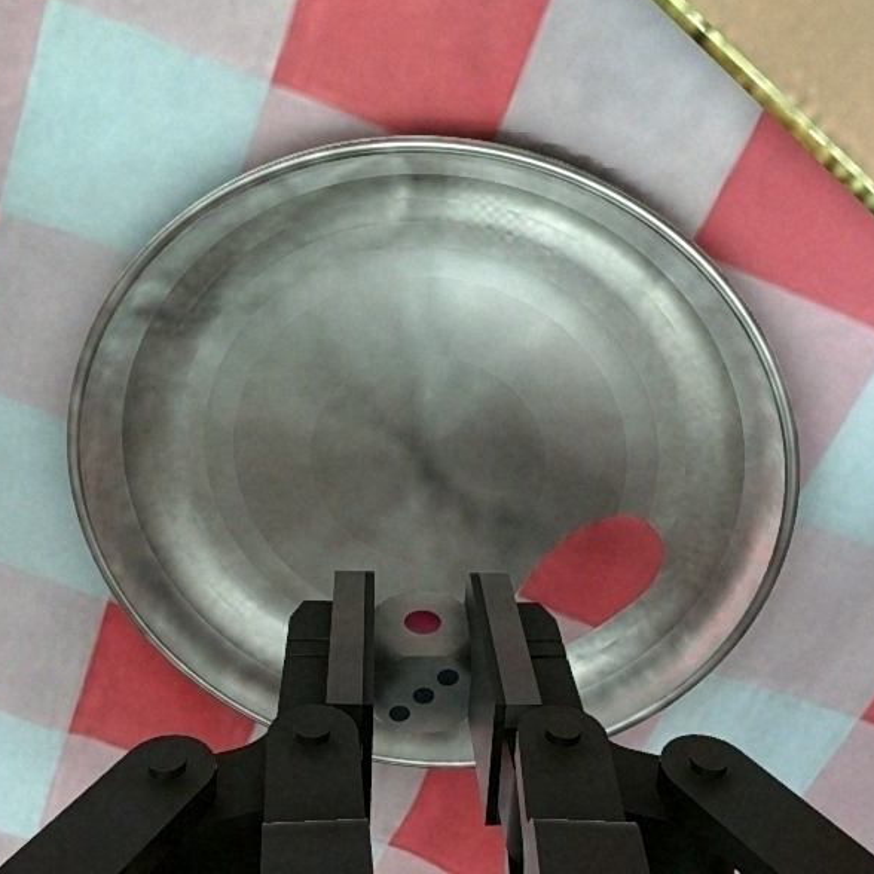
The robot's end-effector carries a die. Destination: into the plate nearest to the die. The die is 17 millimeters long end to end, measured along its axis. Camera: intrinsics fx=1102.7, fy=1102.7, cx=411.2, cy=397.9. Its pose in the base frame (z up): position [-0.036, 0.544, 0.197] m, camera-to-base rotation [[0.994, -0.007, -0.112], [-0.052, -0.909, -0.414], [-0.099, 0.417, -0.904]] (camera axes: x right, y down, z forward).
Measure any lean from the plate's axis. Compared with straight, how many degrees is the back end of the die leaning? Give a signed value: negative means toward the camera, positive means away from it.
+2.2°
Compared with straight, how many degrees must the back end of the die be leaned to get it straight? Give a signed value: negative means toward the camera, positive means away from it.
-2.2°
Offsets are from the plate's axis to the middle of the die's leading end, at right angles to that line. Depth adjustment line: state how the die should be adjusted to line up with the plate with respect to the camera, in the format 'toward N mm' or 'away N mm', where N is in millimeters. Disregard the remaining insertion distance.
toward 14.0 mm
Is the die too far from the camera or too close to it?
Too far from the camera, by 14.0 mm.
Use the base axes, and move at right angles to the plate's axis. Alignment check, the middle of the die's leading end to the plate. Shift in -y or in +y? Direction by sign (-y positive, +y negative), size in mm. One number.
-14.4
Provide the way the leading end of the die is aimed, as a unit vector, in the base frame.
[-0.13, 0.06, -0.99]
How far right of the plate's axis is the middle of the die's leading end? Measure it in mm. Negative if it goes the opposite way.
3.5
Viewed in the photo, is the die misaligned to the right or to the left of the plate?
Right
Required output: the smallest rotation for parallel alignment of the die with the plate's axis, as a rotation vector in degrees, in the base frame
[-4, -7, 0]
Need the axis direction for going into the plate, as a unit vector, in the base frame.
[0.00, 0.00, -1.00]
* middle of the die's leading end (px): (419, 628)
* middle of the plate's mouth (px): (421, 498)
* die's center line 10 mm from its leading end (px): (421, 667)
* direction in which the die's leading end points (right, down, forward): [-0.04, -0.47, 0.88]
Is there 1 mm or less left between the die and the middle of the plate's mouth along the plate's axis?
no
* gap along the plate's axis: 21.4 mm
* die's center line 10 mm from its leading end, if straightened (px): (413, 664)
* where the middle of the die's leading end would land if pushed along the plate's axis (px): (429, 562)
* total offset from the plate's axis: 14.4 mm
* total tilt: 8.3 degrees
